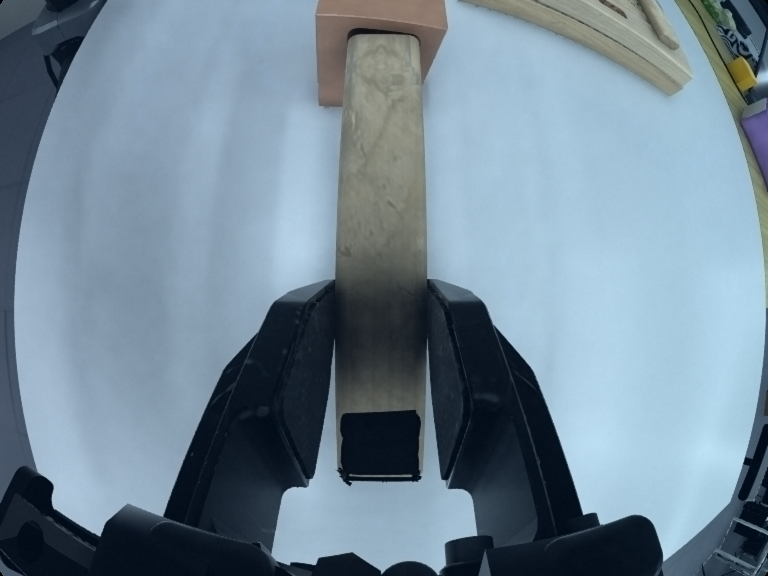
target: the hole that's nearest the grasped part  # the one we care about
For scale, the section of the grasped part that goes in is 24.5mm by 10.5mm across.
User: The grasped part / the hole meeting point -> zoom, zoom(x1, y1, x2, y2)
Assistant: zoom(260, 0, 550, 290)
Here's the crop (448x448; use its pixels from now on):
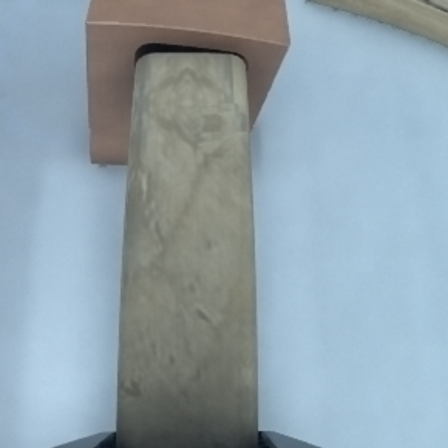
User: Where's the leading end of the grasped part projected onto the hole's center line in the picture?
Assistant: (190, 66)
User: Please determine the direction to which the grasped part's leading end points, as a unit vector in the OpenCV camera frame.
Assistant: [0.01, -1.00, 0.05]
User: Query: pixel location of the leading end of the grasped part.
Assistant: (190, 66)
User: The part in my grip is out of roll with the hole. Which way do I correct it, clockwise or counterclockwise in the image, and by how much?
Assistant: Clockwise, by 8°.
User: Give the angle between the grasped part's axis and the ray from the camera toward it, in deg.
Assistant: 44
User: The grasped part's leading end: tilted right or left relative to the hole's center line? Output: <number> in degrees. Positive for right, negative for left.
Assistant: -1
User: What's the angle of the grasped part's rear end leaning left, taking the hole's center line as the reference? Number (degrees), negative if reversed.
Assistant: -1
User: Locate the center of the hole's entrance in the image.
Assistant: (191, 64)
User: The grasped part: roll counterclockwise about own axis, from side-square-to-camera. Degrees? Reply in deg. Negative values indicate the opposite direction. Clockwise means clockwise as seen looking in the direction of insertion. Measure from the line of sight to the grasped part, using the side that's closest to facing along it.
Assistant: 0
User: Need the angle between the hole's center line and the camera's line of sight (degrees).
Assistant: 44
